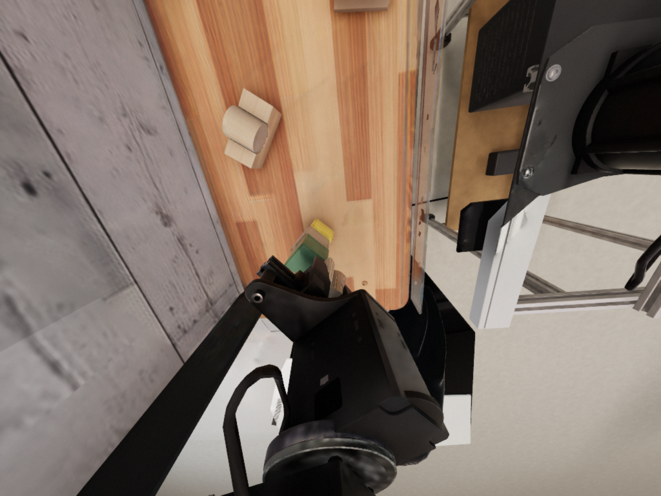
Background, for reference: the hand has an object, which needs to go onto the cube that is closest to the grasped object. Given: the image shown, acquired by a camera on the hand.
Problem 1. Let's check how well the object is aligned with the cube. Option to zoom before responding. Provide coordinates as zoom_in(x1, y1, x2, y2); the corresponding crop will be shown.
zoom_in(240, 200, 410, 370)
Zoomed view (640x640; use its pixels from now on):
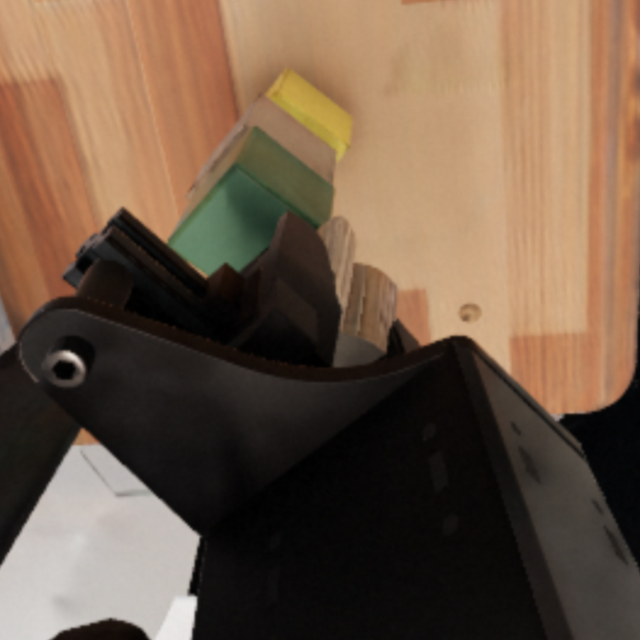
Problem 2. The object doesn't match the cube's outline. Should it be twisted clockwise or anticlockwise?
anticlockwise
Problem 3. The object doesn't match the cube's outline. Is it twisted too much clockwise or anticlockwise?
clockwise
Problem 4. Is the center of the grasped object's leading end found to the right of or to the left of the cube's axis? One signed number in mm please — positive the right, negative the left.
20.0
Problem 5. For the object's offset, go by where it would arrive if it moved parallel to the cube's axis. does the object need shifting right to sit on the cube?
no
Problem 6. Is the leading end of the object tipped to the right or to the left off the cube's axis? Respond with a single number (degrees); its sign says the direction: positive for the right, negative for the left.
2.6
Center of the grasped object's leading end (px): (327, 272)
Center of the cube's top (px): (246, 241)
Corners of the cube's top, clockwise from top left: (235, 161), (332, 236), (257, 314), (162, 247)
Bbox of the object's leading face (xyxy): [254, 210, 400, 328]
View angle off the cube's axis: 29.4°
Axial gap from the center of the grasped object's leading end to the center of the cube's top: 6.6 mm
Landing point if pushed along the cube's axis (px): (329, 258)
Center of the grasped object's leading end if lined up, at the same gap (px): (242, 255)
